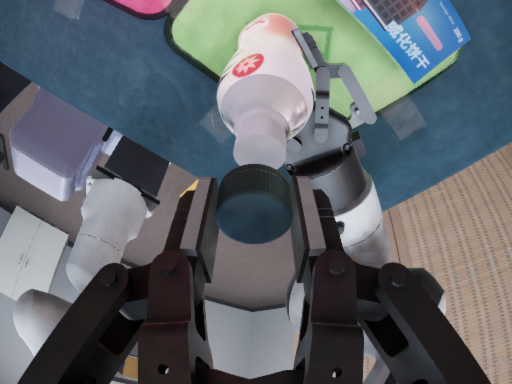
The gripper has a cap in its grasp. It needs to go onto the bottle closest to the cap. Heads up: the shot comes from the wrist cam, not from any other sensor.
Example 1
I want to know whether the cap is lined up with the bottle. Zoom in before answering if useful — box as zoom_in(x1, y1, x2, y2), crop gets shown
zoom_in(160, 110, 330, 280)
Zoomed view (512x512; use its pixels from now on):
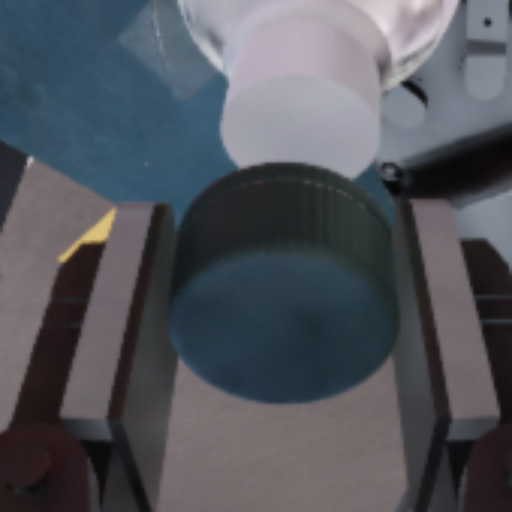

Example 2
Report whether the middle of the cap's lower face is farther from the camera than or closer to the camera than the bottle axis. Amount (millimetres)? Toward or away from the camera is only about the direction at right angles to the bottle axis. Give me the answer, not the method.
1 mm closer

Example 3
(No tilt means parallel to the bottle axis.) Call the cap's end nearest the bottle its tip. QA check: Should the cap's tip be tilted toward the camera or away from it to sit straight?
The tip should be tilted 13° toward the camera.

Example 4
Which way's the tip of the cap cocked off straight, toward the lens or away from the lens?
Away

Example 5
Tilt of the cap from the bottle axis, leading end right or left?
left

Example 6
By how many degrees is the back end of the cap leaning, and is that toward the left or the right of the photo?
3°, toward the right.
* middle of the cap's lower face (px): (284, 250)
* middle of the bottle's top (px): (299, 137)
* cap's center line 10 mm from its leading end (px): (284, 297)
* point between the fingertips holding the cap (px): (283, 282)
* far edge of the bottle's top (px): (294, 190)
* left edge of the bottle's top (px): (219, 129)
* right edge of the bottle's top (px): (379, 145)
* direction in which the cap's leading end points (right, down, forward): [0.01, -0.64, 0.77]
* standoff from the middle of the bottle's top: 25 mm
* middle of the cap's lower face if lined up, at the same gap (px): (288, 253)
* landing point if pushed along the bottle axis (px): (296, 134)
